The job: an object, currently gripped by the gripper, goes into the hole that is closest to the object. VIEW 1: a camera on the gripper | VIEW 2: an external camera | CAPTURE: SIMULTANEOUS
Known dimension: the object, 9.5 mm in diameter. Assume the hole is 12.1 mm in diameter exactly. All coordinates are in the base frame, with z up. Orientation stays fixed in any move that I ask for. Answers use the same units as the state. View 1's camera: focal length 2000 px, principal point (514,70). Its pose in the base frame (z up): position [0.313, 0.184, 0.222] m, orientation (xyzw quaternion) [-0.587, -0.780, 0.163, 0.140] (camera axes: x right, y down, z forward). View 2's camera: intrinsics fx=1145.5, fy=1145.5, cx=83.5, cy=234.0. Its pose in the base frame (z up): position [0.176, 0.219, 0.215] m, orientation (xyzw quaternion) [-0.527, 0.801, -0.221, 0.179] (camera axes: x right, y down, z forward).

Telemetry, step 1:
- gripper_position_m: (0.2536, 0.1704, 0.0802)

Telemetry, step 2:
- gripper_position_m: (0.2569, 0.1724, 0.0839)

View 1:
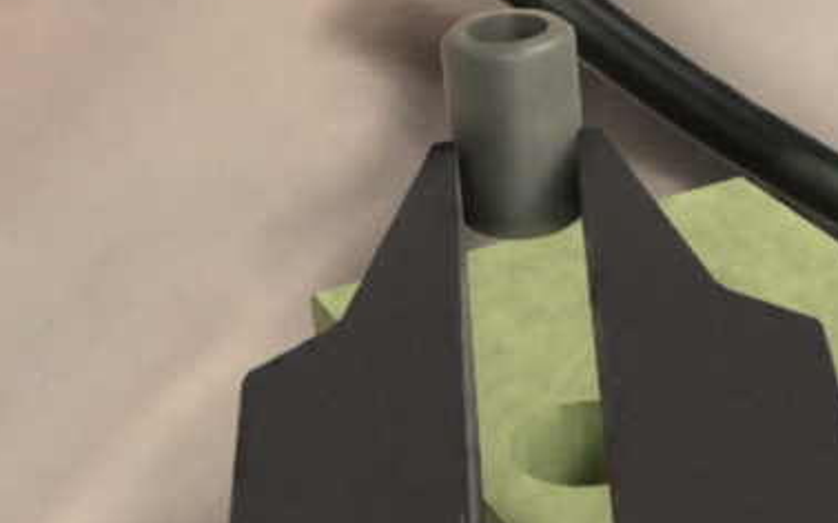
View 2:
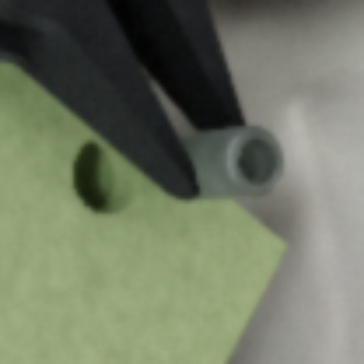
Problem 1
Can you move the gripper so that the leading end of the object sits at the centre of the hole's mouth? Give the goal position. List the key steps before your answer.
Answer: Now at (0.2569, 0.1724, 0.0839)
Move by (0.0120, 0.0088, -0.0120)
x: 0.2569 + 0.0120 = 0.2689
y: 0.1724 + 0.0088 = 0.1812
z: 0.0839 - 0.0120 = 0.0719
Answer: (0.2689, 0.1812, 0.0719)

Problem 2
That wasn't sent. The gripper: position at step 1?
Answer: (0.2536, 0.1704, 0.0802)
